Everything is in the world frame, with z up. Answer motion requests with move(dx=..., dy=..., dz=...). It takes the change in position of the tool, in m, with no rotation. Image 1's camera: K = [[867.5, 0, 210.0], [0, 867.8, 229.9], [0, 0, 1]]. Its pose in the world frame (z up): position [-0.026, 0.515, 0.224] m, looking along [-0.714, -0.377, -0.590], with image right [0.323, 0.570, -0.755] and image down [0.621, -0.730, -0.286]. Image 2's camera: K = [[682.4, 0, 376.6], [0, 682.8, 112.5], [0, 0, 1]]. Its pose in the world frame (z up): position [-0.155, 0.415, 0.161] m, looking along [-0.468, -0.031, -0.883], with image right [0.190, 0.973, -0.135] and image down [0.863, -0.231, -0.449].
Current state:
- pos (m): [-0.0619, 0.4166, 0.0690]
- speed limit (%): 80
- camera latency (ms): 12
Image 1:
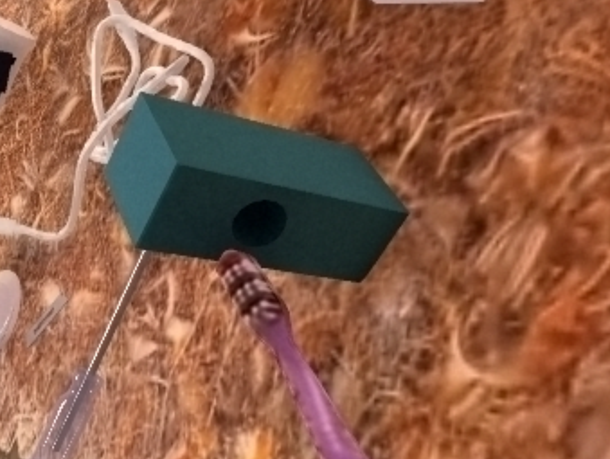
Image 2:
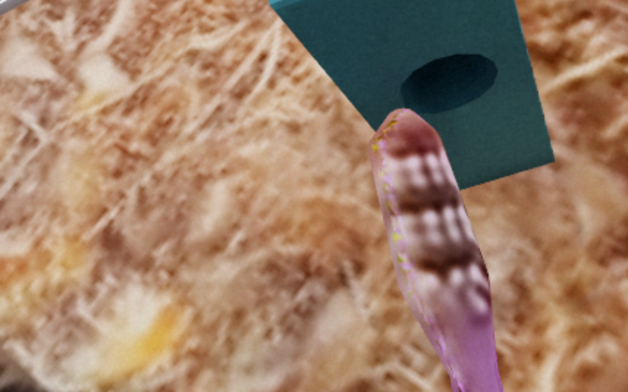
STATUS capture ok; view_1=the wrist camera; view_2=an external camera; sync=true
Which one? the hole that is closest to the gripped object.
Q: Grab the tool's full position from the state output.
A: [-0.0619, 0.4166, 0.0690]
